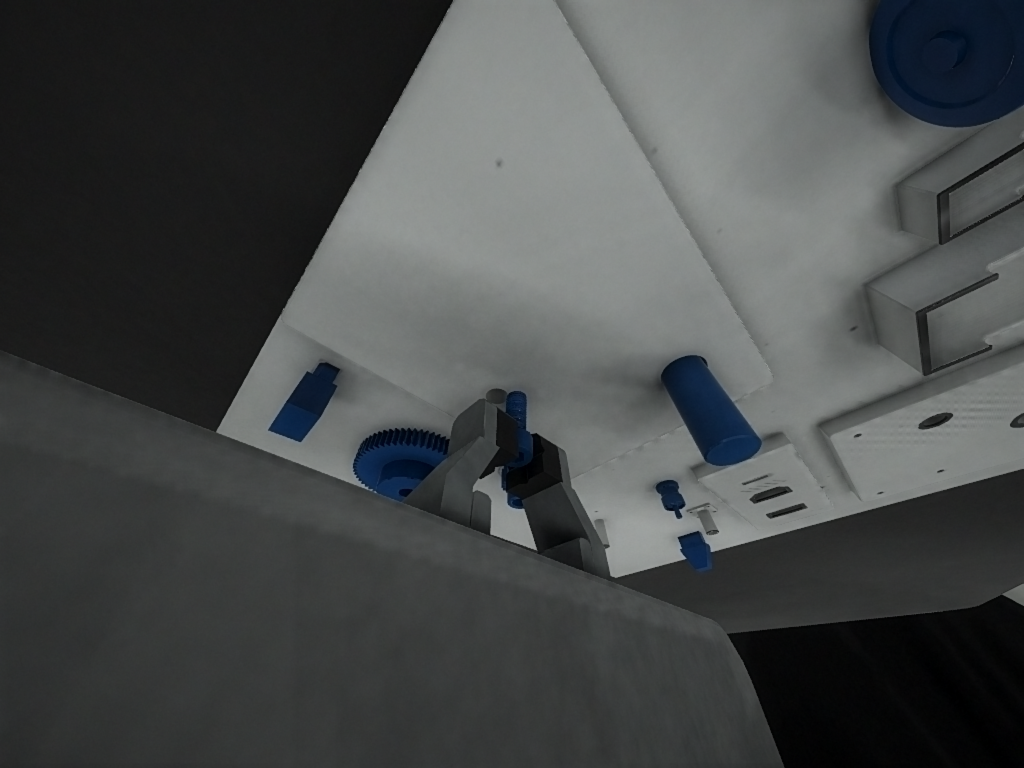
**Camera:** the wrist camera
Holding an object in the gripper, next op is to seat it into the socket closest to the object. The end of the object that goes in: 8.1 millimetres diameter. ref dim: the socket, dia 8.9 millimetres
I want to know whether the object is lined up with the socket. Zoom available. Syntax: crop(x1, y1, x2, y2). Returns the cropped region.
crop(460, 340, 570, 450)
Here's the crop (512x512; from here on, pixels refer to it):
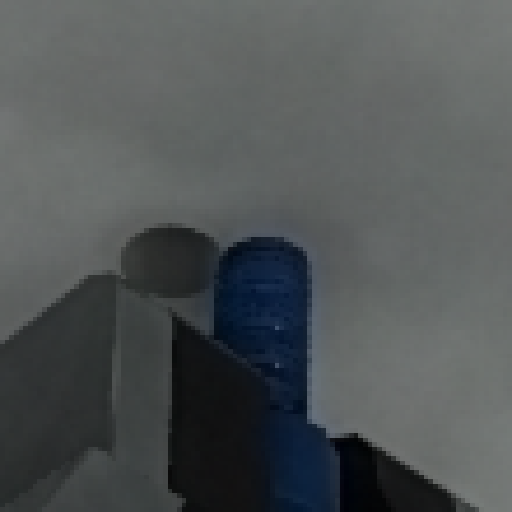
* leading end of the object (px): [263, 268]
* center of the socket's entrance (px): [172, 264]
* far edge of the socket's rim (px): [173, 299]
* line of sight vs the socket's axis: 46 deg
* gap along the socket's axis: 0.9 mm
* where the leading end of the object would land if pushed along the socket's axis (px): [263, 261]
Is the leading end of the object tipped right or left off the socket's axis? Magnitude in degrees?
right, 4 deg
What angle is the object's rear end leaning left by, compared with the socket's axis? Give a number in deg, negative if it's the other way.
4
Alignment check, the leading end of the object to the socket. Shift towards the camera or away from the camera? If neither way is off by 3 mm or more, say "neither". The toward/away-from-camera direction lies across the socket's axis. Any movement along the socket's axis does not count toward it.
neither
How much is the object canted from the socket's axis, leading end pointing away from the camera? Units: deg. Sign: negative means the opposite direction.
1
